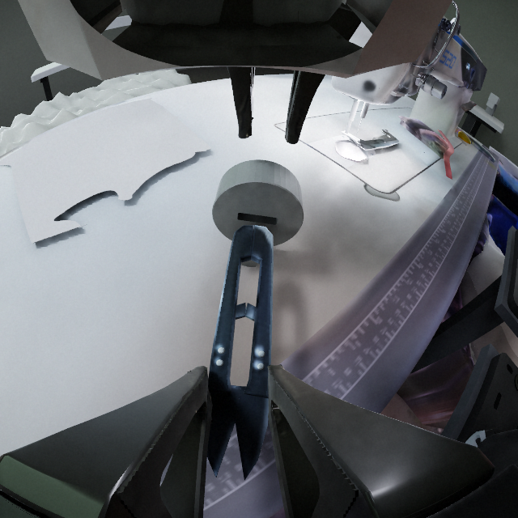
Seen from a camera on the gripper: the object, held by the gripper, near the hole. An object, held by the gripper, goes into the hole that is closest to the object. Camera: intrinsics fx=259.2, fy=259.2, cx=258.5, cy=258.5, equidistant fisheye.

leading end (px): [254, 227]
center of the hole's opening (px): [257, 218]
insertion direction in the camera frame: [0.06, -0.79, 0.61]
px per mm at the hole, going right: 1.9
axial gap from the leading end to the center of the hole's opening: 3.9 mm
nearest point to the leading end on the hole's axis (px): [257, 223]
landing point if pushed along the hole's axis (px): [254, 222]
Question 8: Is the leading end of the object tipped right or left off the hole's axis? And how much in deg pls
0°
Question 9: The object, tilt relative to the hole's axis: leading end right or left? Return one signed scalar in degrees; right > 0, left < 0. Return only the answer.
0
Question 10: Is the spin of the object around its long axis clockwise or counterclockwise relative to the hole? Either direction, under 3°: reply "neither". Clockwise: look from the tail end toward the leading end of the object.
counterclockwise
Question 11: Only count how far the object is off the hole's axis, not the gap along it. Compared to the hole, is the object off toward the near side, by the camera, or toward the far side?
Toward the far side, 2.9 mm.
